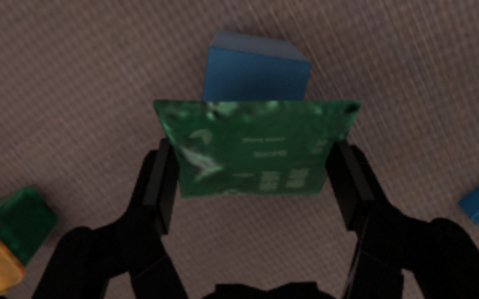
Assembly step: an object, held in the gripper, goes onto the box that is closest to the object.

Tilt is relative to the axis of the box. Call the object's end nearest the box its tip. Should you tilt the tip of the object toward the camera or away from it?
away

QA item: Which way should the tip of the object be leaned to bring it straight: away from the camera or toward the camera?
The tip should be leaned 28° away from the camera.

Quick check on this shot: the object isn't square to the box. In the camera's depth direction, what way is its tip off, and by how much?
Toward the camera, 28°

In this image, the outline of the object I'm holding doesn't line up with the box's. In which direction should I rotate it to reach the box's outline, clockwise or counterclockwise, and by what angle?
Clockwise, 8°.

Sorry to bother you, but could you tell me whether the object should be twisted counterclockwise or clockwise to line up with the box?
Clockwise

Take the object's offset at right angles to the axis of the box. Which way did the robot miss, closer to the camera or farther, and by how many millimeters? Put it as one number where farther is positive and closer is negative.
+4.0 mm

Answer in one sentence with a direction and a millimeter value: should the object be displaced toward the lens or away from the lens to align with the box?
It should be displaced 4.0 mm toward the lens.
